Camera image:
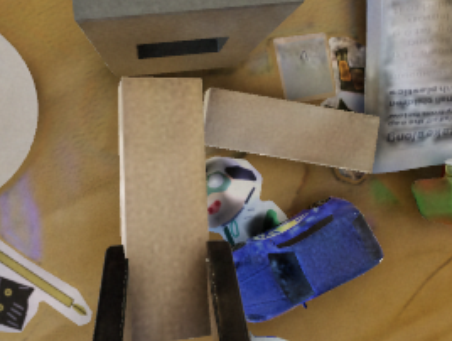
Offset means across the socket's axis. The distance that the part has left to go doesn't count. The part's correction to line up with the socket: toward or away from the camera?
Away
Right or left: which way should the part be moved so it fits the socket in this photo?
right
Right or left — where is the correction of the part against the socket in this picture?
Right
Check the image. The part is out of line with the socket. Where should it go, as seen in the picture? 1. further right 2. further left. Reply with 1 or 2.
1
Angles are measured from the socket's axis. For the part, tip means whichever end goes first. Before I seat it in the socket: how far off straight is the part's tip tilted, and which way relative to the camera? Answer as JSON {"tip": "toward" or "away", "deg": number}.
{"tip": "away", "deg": 4}
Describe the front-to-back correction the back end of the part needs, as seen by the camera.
Leaning away from the camera
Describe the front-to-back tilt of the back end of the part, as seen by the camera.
Leaning toward the camera
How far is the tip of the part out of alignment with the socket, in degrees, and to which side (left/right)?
4 degrees, right
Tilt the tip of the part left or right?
Left
